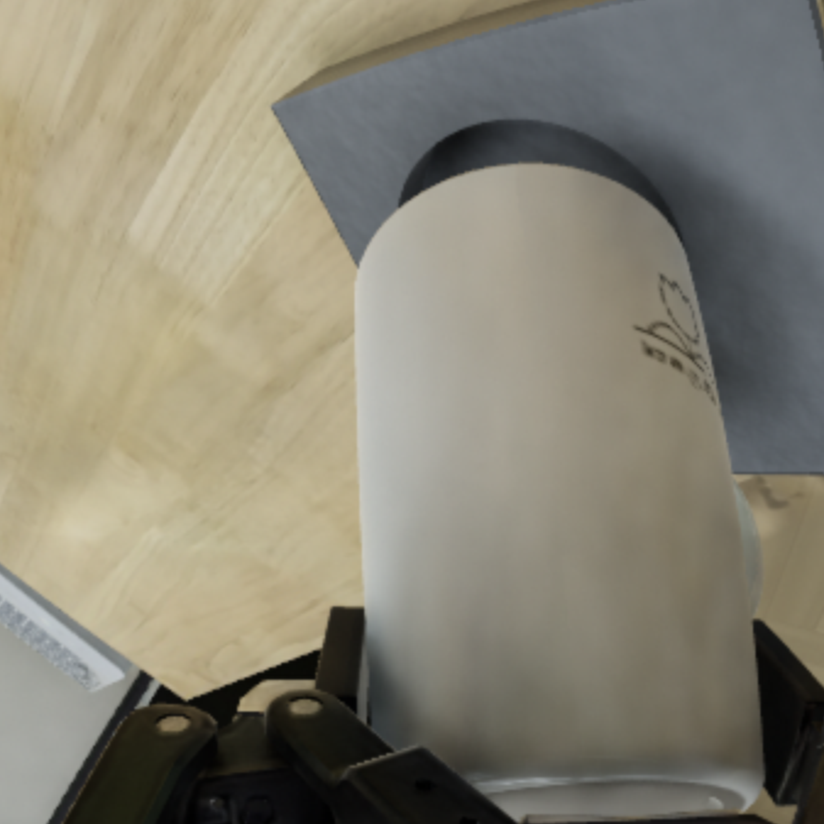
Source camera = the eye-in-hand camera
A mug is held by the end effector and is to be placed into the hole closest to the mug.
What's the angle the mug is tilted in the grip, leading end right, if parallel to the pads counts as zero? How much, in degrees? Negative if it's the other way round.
-1
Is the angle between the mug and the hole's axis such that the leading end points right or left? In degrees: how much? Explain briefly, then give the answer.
Leading end at [523, 298]
50 mm back along its center line: [542, 457]
If it were straight, that would be at [451, 425]
The difference has a component of 94.8 px right
At about 4.7 px/mm, that's 94.8 / 4.7 = 20.2 mm
Its tail end leans asin(20.2 / 50) = 24° that way, so its leading end points left
Final answer: 24° left
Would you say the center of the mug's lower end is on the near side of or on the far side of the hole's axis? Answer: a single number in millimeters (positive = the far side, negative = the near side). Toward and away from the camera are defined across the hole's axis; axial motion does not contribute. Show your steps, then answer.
Leading end at [523, 298], hole at [535, 258]
Gap along the axis ≈ 33.4 mm
Pushed straight in, it lands at [558, 236]
Its miss has a component of 30.1 px to the near side
Scale that way ≈ 2.84 px/mm
Offset = 30.1 / 2.84 = 10.6 mm
Final answer: -10.6
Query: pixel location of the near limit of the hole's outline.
[602, 142]
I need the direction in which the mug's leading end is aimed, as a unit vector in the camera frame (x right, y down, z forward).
[0.00, -0.89, 0.45]
